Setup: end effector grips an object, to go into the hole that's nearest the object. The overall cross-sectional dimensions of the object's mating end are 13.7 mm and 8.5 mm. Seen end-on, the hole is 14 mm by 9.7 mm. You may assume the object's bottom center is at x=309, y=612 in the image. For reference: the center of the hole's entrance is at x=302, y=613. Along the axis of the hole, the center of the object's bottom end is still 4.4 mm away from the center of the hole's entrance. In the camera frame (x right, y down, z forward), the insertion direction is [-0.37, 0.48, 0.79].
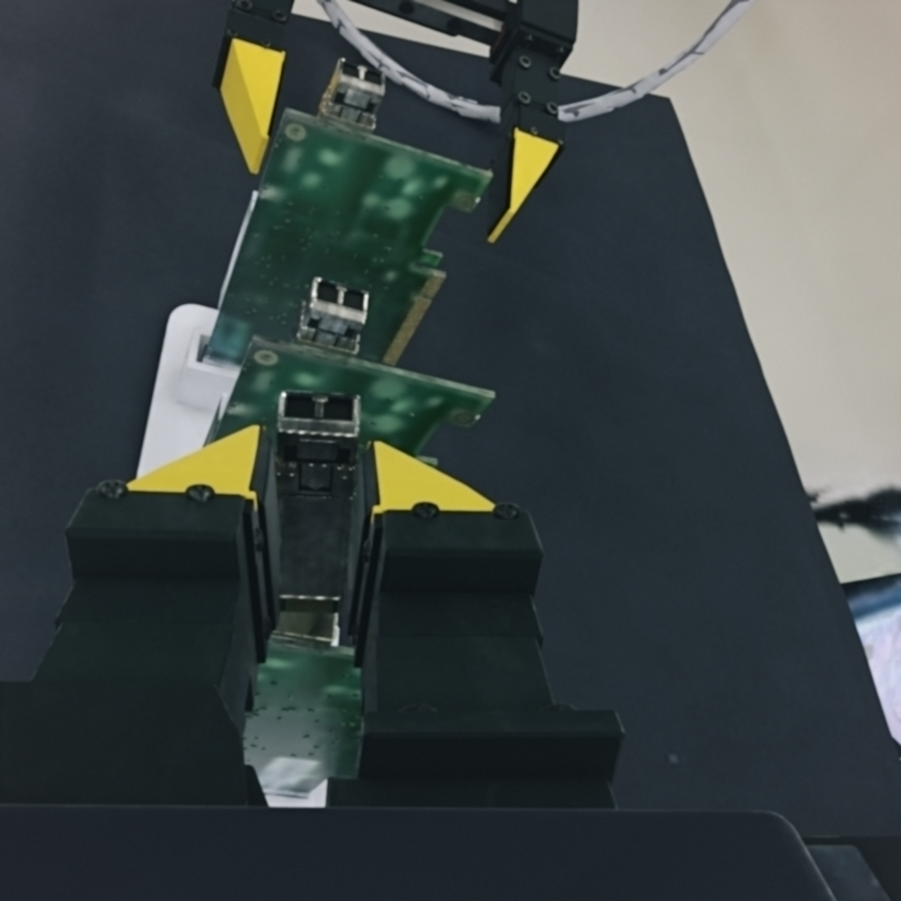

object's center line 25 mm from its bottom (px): x=313, y=532
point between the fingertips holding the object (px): x=315, y=475
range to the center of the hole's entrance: 22.5 cm
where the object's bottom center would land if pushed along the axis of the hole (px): x=303, y=620
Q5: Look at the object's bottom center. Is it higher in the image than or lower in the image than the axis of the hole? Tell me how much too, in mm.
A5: 2 mm lower
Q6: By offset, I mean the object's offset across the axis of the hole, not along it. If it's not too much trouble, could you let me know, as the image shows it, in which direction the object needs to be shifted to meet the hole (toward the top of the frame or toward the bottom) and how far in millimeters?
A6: Toward the top of the frame, 2 mm
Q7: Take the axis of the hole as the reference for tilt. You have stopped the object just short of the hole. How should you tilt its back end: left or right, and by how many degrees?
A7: Right, 14°
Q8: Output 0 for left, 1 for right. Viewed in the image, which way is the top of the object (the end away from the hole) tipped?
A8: 0
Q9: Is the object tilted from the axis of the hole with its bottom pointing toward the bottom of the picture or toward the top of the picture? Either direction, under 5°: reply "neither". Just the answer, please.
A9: down
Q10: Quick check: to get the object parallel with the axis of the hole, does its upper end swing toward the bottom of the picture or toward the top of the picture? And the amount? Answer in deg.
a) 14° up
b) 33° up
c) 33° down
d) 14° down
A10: d
